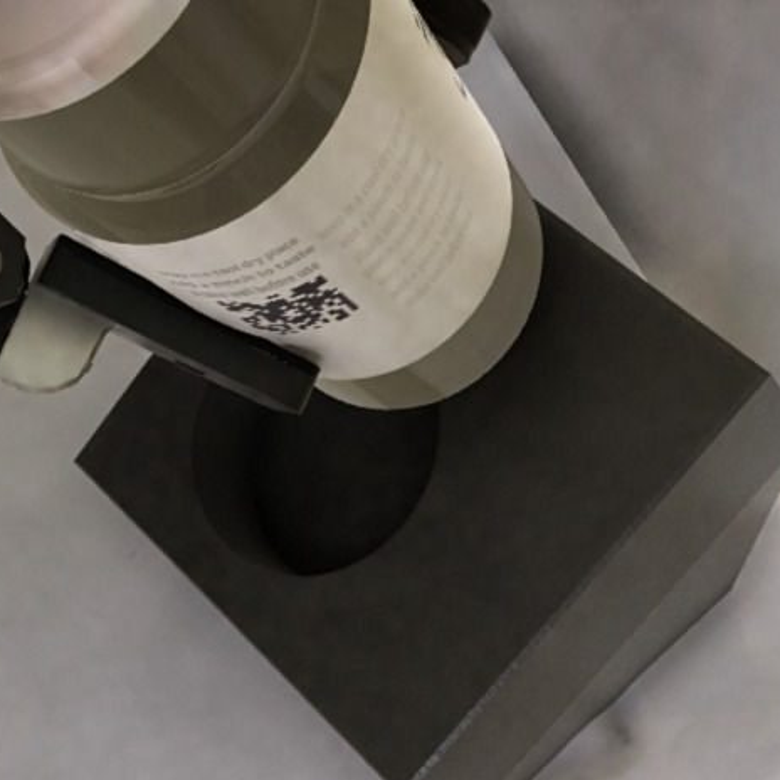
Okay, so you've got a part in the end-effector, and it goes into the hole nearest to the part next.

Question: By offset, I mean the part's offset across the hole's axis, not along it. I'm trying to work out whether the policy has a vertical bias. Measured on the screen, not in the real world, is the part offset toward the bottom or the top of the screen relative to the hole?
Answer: Top
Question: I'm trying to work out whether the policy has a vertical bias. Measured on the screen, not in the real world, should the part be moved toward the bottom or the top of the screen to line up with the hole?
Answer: Bottom
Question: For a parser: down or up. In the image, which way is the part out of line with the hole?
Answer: up
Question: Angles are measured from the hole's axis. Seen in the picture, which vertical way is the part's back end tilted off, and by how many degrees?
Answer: Down, 2°
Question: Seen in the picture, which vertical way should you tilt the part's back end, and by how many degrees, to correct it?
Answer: Up, 2°
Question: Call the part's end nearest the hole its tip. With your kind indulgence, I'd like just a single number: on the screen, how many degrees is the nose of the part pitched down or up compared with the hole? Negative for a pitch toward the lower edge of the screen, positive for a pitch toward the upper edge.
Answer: +2°
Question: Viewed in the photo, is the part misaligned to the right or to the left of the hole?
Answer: Right
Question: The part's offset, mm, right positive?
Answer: 22.8 mm
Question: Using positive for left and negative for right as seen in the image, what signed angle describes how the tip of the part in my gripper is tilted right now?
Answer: 6°
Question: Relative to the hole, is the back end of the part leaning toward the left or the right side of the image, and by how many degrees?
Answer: Toward the right side, 6 degrees
